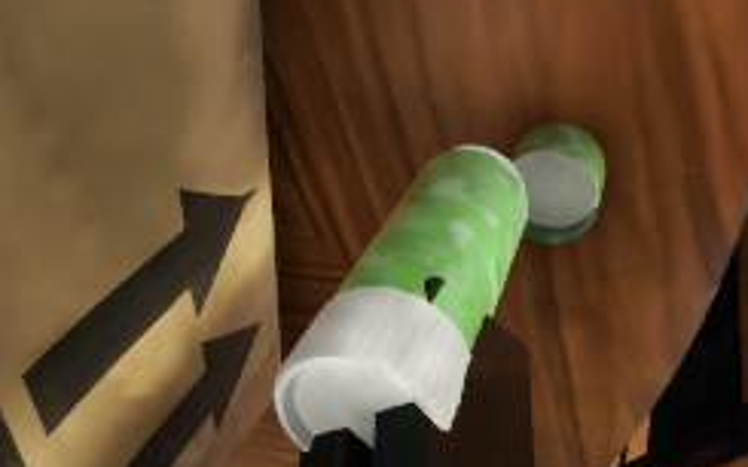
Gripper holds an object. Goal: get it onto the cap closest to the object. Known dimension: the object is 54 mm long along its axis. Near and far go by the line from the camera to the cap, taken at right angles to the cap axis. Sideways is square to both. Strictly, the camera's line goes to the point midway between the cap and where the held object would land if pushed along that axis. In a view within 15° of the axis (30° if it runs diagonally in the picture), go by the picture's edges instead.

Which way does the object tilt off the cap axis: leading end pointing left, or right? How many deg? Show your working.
Leading end at [477, 191]
50 mm back along its center line: [371, 400]
If it were straight, that would be at [366, 399]
The difference has a component of 4.8 px right
At about 9.43 px/mm, that's 4.8 / 9.43 = 0.5 mm
Its back end leans asin(0.5 / 50) = 1° that way, so its leading end points left
Final answer: Left, 1 deg

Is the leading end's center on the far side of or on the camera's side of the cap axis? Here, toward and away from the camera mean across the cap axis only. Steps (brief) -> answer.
Leading end at [477, 191], cap at [551, 186]
Gap along the axis ≈ 18.3 mm
Pushed straight on, it lands at [501, 146]
Its miss has a component of 16.2 px towards the camera
Scale that way ≈ 5.09 px/mm
Offset = 16.2 / 5.09 = 3.2 mm
Final answer: Camera's side
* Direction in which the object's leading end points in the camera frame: [0.22, -0.62, 0.75]
